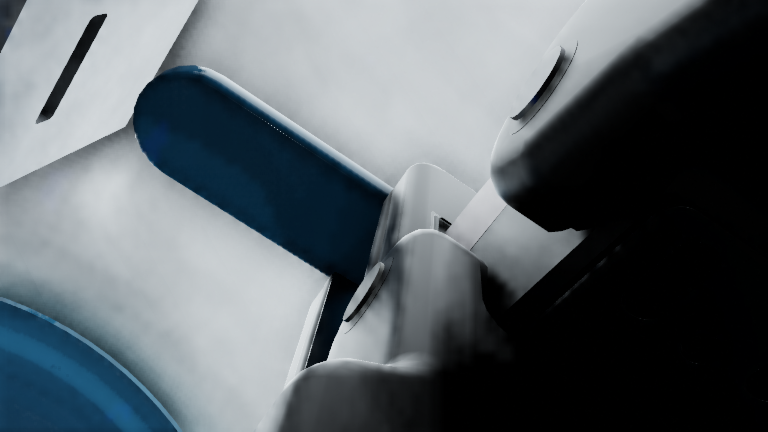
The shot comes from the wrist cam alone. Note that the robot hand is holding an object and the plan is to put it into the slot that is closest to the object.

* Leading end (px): (141, 92)
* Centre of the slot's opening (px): (70, 69)
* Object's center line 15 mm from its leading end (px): (259, 168)
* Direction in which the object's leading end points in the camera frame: [-0.83, -0.54, -0.13]
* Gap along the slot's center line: 6.9 mm
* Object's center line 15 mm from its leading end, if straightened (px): (255, 172)
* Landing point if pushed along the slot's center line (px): (89, 55)

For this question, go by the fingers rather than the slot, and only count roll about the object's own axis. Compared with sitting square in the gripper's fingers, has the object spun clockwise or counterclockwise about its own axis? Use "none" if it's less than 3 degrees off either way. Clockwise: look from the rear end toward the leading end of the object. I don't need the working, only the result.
Counterclockwise

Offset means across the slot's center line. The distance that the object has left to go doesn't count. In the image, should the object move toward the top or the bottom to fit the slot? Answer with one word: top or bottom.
bottom

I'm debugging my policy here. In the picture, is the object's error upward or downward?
Upward

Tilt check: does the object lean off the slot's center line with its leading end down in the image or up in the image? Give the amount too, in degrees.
2 degrees down

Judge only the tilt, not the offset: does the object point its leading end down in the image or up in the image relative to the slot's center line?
Down

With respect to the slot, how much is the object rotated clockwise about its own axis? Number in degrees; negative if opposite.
-5

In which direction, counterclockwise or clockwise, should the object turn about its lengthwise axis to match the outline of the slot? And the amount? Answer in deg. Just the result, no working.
5 degrees clockwise

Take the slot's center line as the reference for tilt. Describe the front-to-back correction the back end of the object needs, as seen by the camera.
Leaning toward the camera

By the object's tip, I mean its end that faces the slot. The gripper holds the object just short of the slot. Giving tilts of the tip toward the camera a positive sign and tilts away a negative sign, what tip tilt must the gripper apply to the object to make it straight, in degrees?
-5°

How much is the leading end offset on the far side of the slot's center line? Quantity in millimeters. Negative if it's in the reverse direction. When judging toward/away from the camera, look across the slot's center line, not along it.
2.1

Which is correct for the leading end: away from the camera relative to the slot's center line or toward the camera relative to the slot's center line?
Away
